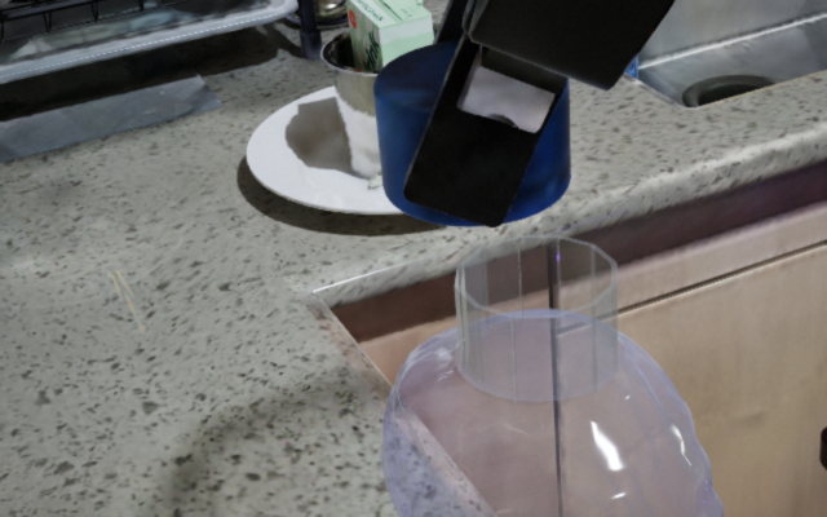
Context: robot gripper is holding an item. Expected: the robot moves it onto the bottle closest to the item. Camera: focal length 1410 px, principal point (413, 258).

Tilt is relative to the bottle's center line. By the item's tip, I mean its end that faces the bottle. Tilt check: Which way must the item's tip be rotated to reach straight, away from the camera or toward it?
The tip must be rotated 1.5° toward the camera.
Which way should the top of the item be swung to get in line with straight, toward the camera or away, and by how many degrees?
Away from the camera, 1.5°
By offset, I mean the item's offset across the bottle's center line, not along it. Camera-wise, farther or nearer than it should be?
Farther
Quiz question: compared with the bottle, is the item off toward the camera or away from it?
Away from it
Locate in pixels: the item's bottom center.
(476, 183)
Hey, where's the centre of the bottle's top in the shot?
(535, 274)
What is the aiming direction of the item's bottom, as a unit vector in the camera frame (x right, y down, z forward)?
[0.07, 0.85, 0.52]
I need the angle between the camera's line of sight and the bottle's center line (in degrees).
59.1 degrees
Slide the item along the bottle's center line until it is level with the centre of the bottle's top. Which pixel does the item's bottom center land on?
(480, 241)
